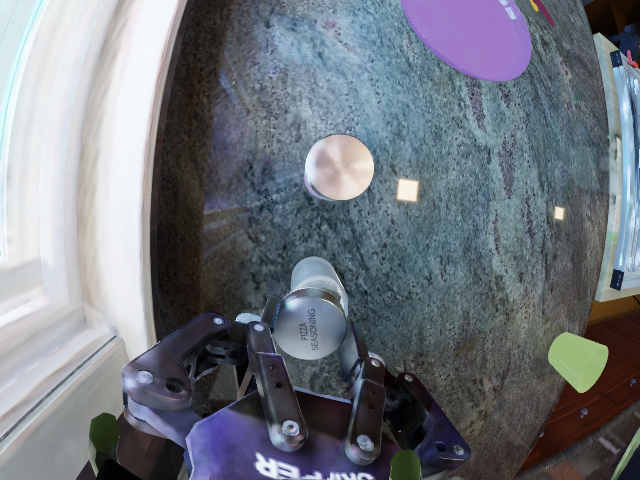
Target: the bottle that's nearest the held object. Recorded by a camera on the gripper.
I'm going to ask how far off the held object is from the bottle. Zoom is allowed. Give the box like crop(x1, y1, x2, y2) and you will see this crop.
crop(230, 230, 380, 380)
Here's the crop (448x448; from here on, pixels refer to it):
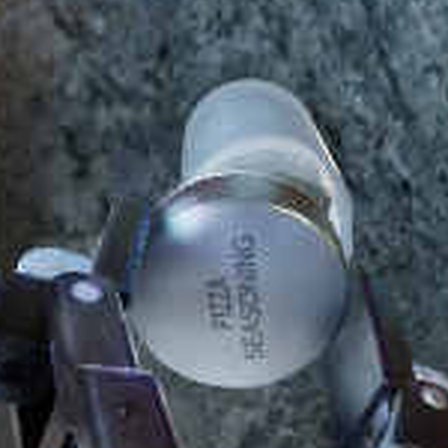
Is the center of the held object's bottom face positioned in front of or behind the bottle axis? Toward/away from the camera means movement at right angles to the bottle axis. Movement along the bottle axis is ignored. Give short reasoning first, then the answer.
Leading end at [237, 267], bottle at [271, 245]
Gap along the axis ≈ 15.1 mm
Pushed straight on, it lands at [234, 241]
Its miss has a component of 9.6 px toward the viewer
Scale that way ≈ 4.0 px/mm
Offset = 9.6 / 4.0 = 2.4 mm
Answer: in front
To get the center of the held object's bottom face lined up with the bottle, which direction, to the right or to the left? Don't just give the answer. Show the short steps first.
Leading end at [237, 267], bottle at [271, 245]
Gap along the axis ≈ 15.1 mm
Pushed straight on, it lands at [234, 241]
Its miss has a component of 35.2 px to the left
Scale that way ≈ 4.37 px/mm
Offset = 35.2 / 4.37 = 8.1 mm
Answer: right
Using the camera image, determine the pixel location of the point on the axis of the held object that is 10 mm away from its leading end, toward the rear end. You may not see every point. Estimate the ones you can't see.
[240, 290]
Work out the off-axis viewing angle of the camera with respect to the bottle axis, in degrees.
23 degrees
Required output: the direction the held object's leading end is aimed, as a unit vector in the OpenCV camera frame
[-0.08, -0.21, 0.97]
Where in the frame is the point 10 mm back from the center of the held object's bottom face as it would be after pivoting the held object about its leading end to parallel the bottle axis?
[239, 287]
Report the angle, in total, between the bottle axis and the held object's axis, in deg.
4 degrees
